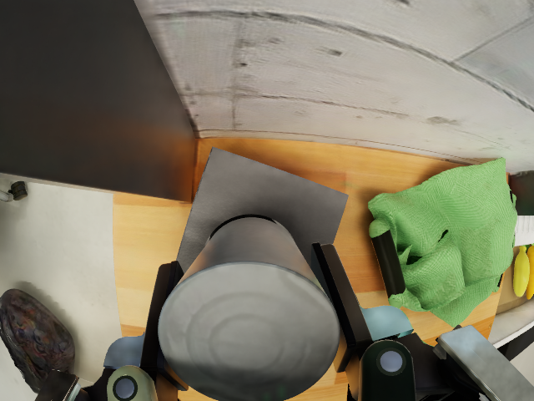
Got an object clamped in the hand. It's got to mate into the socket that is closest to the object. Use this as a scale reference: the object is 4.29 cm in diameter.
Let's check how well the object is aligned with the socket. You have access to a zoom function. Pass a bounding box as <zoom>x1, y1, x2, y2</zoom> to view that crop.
<zoom>90, 130, 340, 380</zoom>
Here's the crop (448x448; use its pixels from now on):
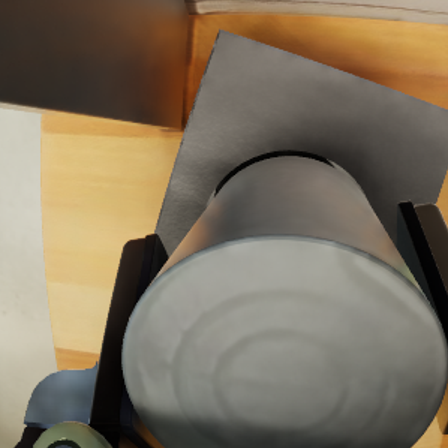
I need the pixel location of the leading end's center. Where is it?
(290, 241)
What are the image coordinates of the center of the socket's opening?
(288, 238)
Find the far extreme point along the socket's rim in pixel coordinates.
(309, 315)
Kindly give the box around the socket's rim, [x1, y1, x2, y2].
[200, 150, 374, 317]
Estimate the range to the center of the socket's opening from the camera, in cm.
12.1 cm
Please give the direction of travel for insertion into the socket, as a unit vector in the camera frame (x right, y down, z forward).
[-0.13, -0.02, 0.99]
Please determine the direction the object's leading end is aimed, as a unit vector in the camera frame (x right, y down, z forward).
[-0.04, -0.08, 1.00]
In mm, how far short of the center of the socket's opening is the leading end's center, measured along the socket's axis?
3.5 mm
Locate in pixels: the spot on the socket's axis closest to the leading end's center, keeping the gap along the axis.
(289, 241)
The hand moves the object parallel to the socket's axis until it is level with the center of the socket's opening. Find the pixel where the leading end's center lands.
(289, 237)
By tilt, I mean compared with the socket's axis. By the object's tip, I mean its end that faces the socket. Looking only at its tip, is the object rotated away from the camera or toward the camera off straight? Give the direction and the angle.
Toward the camera, 2°
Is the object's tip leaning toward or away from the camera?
It's leaning toward the camera.
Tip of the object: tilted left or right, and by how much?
Right by 6°
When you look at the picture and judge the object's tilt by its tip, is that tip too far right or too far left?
The tip is too far right.
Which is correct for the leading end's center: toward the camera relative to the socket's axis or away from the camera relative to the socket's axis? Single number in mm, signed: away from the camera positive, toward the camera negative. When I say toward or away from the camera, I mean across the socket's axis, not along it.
-0.1
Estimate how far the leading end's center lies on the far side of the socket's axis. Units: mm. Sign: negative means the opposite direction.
-0.1
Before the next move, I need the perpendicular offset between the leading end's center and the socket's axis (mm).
0.2 mm
